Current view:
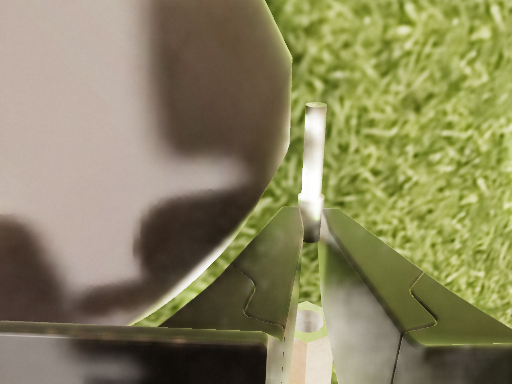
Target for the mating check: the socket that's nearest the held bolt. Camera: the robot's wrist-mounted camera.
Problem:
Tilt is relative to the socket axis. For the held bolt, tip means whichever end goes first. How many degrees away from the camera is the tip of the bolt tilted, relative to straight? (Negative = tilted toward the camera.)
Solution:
-2°
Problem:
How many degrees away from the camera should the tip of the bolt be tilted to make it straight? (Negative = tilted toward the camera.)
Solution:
2°
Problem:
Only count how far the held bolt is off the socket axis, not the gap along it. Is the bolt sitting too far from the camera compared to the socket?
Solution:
No
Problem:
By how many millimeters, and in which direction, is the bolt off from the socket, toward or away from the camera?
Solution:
2 mm toward the camera
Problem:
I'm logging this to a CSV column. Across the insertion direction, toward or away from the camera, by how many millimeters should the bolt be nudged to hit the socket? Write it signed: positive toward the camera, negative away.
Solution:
-2
